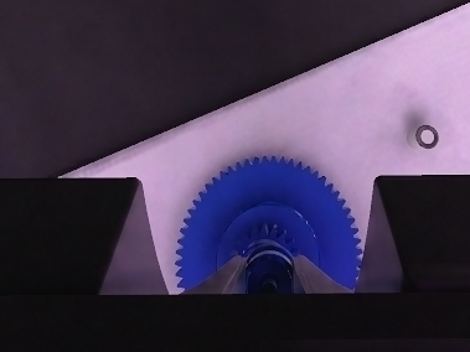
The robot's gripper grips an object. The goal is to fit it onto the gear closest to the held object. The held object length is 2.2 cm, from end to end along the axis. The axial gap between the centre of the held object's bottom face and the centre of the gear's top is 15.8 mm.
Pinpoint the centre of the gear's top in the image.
(262, 274)

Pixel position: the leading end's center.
(270, 275)

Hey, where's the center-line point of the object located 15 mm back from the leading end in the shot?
(269, 286)

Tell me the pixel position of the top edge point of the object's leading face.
(270, 243)

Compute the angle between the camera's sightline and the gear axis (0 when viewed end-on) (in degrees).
9

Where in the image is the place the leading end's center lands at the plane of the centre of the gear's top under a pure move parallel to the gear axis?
(272, 265)

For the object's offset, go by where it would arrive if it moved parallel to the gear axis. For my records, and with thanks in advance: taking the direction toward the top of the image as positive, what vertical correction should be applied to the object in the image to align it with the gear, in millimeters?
-2.1 mm

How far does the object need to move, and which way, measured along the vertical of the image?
2.1 mm toward the bottom

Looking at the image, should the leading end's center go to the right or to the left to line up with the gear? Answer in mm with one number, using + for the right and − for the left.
-2.6

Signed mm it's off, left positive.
-2.6 mm
